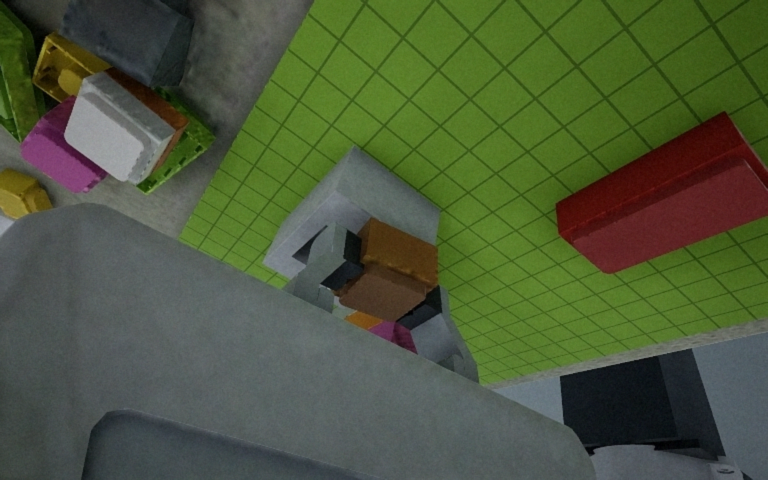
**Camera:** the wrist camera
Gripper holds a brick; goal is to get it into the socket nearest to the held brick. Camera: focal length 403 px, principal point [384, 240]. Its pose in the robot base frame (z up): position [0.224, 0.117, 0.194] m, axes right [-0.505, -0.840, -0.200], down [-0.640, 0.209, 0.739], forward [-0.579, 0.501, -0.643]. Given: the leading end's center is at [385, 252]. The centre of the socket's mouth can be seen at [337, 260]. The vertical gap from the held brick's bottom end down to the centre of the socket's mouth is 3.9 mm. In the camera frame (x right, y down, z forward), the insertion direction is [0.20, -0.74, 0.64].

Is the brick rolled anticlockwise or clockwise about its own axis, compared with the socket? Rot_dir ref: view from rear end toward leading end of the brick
Anticlockwise
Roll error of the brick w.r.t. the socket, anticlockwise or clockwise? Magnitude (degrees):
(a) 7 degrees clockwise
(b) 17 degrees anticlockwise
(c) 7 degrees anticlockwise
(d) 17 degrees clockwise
c
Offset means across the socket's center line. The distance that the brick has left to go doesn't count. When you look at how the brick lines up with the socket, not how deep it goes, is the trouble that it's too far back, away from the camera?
No
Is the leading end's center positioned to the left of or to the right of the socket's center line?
Right
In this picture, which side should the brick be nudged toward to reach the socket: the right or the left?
It should be nudged toward the left.
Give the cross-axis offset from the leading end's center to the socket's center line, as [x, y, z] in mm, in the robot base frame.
[-1.8, 28.8, 0.0]
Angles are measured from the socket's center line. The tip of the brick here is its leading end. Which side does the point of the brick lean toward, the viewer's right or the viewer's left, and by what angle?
The viewer's left, 7°
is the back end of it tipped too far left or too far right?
right
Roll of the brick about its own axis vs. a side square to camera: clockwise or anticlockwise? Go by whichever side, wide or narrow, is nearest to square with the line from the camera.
Clockwise
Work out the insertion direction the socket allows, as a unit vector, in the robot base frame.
[0.00, 0.00, -1.00]
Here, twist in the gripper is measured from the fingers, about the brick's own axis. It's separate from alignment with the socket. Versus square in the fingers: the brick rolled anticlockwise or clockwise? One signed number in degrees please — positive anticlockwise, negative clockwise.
+10
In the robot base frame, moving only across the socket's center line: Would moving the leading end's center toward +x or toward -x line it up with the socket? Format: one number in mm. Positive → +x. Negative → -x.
-1.8
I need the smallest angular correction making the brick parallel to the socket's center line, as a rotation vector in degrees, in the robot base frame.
[-6, 4, 0]
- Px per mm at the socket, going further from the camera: 1.2
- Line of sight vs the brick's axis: 51 degrees
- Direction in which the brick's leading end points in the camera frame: [0.08, -0.76, 0.65]
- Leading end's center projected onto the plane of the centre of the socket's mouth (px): [387, 245]
